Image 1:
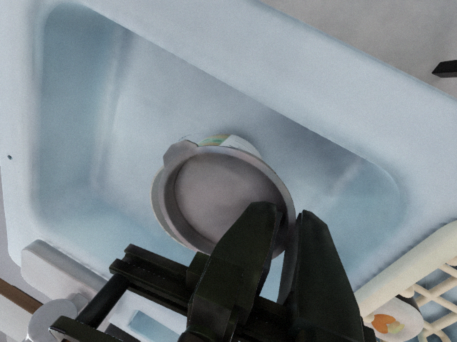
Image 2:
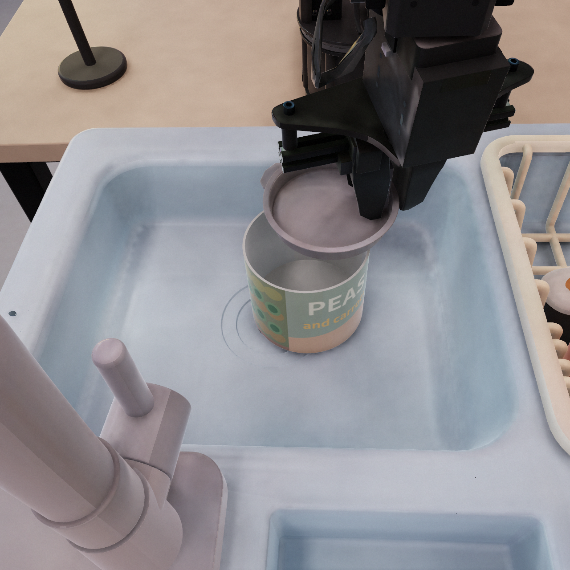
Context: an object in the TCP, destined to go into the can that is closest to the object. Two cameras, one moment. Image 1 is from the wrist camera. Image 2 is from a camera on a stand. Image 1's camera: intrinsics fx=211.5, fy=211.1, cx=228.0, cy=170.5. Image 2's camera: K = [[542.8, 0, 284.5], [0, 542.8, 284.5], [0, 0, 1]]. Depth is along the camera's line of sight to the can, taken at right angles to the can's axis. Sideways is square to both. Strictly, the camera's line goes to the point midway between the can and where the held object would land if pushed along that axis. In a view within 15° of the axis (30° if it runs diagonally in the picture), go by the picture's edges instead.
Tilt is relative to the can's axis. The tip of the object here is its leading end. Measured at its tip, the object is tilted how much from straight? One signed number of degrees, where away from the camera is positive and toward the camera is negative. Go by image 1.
-3.8°

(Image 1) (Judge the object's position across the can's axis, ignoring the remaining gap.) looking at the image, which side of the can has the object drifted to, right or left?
right

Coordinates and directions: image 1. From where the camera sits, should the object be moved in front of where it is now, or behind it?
behind

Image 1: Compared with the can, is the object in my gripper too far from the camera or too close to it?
It's too close to the camera.
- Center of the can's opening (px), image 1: [199, 209]
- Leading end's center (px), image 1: [228, 201]
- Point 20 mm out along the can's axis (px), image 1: [183, 231]
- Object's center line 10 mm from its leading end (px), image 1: [221, 213]
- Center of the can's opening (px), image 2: [306, 241]
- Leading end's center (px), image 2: [329, 212]
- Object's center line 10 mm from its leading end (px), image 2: [330, 199]
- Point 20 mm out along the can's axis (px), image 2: [305, 212]
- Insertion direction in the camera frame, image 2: [0.04, 0.61, 0.79]
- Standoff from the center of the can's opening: 3.6 mm
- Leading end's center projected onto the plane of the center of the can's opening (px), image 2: [329, 217]
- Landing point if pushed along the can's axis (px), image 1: [229, 198]
